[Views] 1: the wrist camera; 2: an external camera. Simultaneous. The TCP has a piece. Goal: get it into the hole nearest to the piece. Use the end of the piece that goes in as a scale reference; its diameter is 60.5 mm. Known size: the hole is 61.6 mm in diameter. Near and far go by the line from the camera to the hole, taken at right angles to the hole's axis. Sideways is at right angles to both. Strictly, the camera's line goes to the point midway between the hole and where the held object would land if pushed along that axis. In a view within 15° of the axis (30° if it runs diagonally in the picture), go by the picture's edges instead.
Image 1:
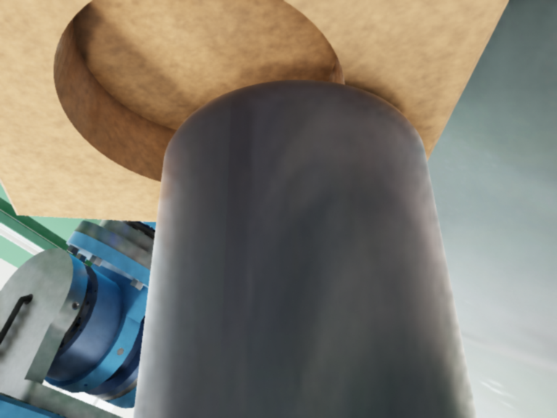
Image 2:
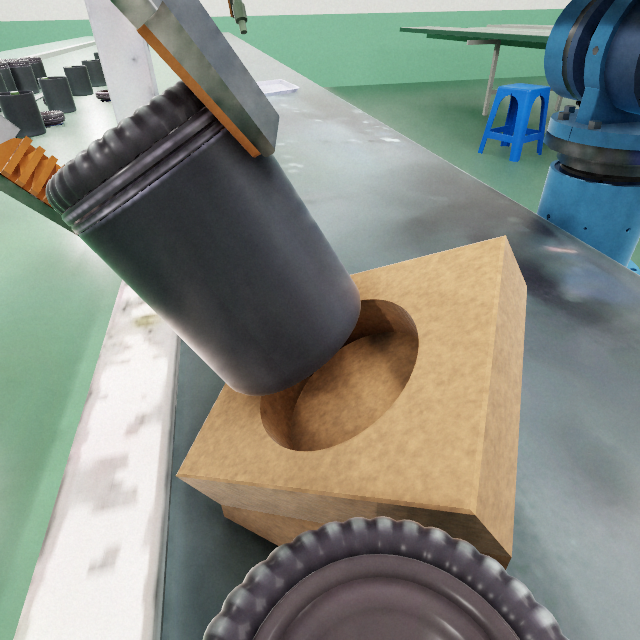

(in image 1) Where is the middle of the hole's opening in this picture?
(203, 104)
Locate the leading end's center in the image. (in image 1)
(293, 160)
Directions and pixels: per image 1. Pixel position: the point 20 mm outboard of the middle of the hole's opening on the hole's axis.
(196, 176)
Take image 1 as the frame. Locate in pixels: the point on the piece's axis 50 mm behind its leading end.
(301, 373)
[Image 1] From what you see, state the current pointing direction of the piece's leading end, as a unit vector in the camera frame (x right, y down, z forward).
[-0.02, -0.87, 0.50]
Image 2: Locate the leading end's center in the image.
(295, 337)
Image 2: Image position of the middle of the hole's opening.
(333, 366)
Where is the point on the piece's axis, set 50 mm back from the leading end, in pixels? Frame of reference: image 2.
(211, 232)
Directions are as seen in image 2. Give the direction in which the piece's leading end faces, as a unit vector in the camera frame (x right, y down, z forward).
[0.53, 0.71, 0.47]
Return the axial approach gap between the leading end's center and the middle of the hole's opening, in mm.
2.7 mm
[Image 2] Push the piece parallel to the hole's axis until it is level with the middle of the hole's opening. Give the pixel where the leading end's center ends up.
(299, 342)
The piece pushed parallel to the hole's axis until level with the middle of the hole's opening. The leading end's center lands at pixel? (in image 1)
(293, 152)
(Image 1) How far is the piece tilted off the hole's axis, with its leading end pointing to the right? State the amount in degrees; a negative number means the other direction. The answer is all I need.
-1
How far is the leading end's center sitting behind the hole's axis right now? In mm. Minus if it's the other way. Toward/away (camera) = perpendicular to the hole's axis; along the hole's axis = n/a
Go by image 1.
14.8
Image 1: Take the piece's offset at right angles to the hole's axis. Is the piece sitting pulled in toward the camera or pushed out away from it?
Pushed out away from the camera, 14.8 mm.
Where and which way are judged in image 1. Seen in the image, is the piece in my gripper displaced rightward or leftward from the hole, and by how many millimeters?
Rightward, 20.9 mm
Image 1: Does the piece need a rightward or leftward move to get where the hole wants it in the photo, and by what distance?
Leftward, 20.9 mm
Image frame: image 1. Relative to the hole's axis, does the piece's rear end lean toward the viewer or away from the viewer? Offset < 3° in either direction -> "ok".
away
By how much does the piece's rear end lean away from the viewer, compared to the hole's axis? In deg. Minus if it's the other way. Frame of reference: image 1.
5
